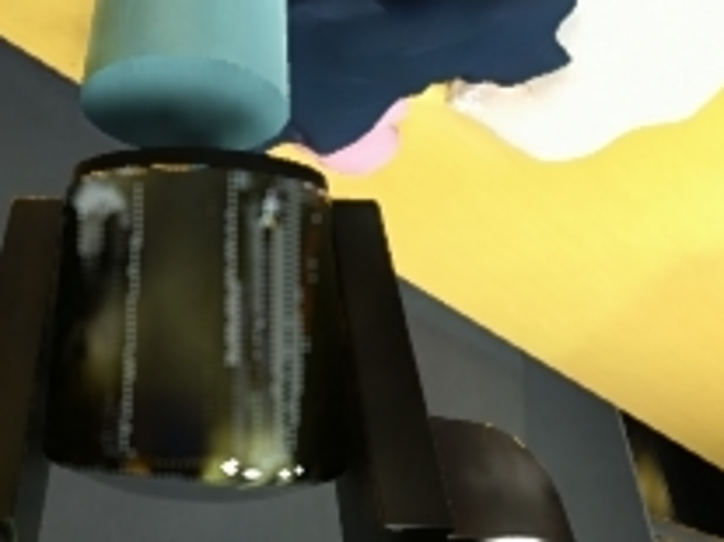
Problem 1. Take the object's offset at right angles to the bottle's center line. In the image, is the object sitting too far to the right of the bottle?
Yes
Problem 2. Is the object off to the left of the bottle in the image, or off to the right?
It's off to the right.
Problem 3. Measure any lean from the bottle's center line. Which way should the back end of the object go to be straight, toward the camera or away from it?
Toward the camera, by 9°.
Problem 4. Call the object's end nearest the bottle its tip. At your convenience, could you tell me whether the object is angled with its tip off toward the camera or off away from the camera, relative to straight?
Toward
